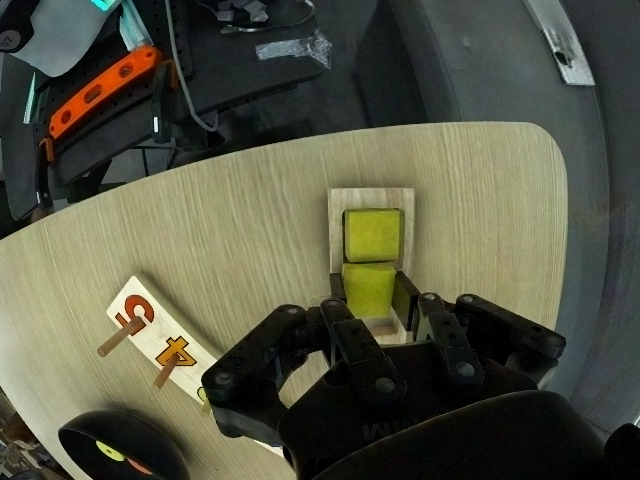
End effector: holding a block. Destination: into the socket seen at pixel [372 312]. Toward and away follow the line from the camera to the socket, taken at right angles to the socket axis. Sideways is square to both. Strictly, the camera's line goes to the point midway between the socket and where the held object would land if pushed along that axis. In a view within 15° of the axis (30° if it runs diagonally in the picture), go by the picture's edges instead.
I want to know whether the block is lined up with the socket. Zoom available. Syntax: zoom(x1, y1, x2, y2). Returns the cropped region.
zoom(250, 170, 450, 370)
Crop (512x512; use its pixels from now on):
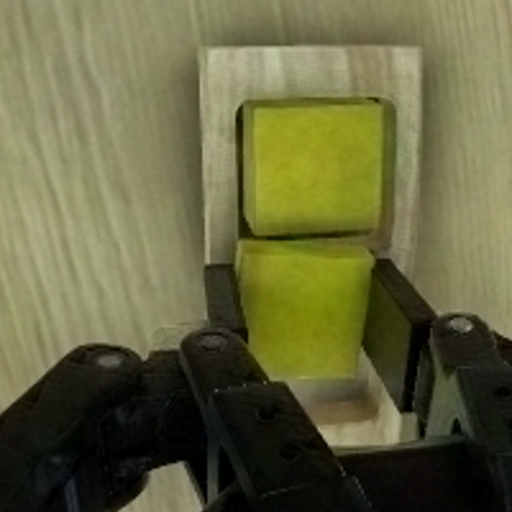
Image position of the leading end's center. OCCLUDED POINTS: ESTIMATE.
(294, 302)
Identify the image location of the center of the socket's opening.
(314, 366)
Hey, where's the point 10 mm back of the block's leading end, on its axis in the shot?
(302, 318)
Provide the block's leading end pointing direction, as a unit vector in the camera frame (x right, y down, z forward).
[-0.03, -0.21, 0.98]
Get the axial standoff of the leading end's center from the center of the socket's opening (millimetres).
4 mm
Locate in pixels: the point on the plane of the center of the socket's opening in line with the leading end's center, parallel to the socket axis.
(290, 295)
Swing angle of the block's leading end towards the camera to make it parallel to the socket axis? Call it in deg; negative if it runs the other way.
1
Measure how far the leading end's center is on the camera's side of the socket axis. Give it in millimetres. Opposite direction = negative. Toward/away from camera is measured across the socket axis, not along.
21
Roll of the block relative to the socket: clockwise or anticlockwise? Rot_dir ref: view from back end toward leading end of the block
Clockwise
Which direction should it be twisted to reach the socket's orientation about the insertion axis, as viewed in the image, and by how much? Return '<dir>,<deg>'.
counterclockwise,6
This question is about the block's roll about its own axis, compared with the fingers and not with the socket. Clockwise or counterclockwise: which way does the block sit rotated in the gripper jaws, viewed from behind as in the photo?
Clockwise
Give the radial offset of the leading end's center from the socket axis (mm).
22 mm
